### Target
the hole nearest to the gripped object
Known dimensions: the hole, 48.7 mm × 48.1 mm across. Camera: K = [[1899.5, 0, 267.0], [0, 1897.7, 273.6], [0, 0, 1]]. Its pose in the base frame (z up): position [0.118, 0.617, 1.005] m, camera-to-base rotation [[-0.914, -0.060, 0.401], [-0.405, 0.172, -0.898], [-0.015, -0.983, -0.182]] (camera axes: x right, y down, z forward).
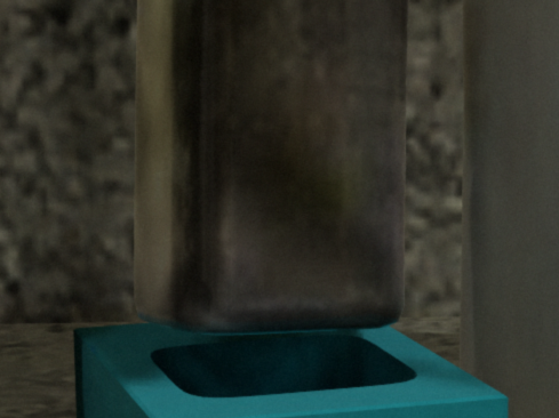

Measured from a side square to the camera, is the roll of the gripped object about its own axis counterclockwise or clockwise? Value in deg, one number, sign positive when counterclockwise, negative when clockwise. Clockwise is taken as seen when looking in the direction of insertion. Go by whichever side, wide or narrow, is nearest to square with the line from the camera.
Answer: +23
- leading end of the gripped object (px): (266, 324)
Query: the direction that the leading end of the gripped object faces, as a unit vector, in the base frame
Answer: [-0.05, 0.12, -0.99]
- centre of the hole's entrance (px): (279, 364)
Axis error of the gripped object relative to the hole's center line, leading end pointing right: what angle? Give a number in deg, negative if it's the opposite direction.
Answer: 0
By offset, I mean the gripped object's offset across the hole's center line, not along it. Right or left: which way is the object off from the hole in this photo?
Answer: It's off to the left.
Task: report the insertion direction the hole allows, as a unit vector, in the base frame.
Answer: [0.00, 0.00, -1.00]
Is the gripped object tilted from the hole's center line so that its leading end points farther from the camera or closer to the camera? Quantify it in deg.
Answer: 7 deg closer
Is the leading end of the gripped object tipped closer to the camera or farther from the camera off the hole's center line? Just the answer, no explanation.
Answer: closer
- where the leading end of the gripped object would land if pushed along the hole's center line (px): (267, 363)
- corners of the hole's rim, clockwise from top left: (139, 348), (355, 332), (432, 381), (191, 401)
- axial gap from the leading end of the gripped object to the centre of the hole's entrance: 8.2 mm
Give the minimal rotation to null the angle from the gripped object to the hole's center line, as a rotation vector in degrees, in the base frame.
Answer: [-7, -3, 0]
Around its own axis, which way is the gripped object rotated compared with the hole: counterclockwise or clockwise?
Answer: counterclockwise
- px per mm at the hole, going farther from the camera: 1.1
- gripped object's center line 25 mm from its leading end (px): (265, 202)
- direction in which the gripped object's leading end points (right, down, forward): [0.01, 1.00, 0.05]
